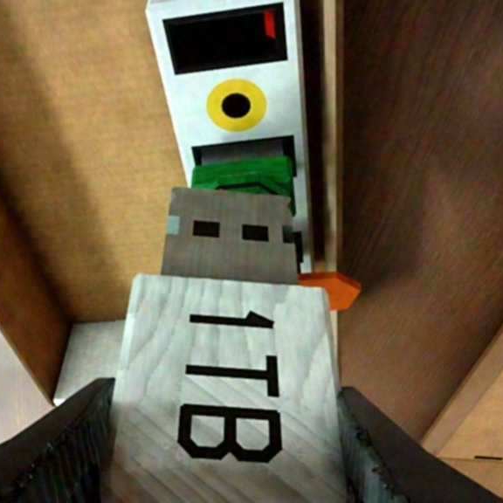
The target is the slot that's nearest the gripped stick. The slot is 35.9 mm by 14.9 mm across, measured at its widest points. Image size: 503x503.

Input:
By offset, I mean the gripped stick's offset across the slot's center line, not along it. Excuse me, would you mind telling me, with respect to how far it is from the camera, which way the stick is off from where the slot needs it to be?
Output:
Too far from the camera
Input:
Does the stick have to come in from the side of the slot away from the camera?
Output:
Yes
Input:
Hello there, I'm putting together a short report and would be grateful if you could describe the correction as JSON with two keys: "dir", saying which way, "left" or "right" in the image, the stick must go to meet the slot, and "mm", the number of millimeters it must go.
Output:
{"dir": "left", "mm": 2.7}
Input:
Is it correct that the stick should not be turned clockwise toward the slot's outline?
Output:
Yes
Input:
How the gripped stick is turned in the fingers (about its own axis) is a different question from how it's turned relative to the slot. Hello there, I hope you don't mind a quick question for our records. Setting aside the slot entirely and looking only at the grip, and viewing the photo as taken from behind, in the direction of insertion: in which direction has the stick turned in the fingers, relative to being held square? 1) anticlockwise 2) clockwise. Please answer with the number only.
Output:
2
